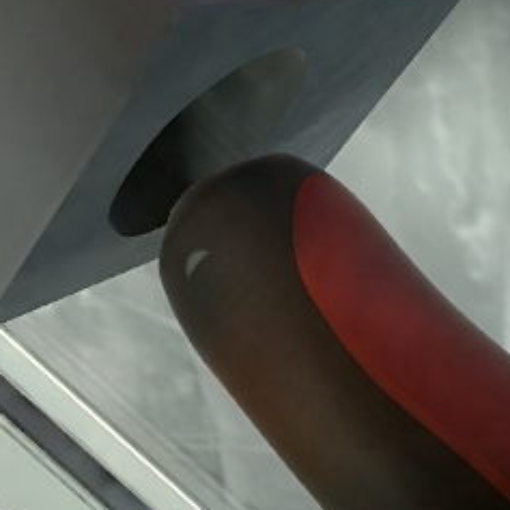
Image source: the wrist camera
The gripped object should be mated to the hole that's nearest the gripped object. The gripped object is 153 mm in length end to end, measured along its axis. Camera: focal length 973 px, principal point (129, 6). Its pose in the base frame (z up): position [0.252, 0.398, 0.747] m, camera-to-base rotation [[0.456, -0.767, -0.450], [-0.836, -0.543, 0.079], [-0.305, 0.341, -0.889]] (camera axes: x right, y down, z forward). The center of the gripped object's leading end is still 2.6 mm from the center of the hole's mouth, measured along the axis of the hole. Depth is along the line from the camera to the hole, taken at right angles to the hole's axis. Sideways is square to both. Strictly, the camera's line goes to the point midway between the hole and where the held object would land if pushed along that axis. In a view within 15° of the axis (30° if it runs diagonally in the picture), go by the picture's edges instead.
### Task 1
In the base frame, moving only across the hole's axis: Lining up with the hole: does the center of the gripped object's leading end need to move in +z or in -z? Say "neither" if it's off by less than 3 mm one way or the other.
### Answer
neither
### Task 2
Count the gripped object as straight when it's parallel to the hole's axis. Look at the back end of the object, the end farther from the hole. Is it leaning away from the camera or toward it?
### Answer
Away
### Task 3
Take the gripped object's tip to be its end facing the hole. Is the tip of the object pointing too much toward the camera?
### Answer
Yes
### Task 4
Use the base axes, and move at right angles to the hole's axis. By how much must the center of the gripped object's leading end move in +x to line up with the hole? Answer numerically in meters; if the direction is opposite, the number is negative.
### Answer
0.0030
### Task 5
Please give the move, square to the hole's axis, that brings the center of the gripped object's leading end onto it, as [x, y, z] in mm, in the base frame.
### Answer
[3.0, -0.9, -1.8]
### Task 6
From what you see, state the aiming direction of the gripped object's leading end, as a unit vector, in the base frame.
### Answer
[0.02, 0.91, -0.41]
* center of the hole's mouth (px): (211, 145)
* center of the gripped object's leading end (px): (202, 191)
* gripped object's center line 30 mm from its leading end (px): (446, 461)
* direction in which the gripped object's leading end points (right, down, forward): [-0.63, -0.65, 0.43]
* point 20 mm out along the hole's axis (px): (363, 308)
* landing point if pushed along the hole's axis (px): (184, 171)
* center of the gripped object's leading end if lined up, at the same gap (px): (229, 165)
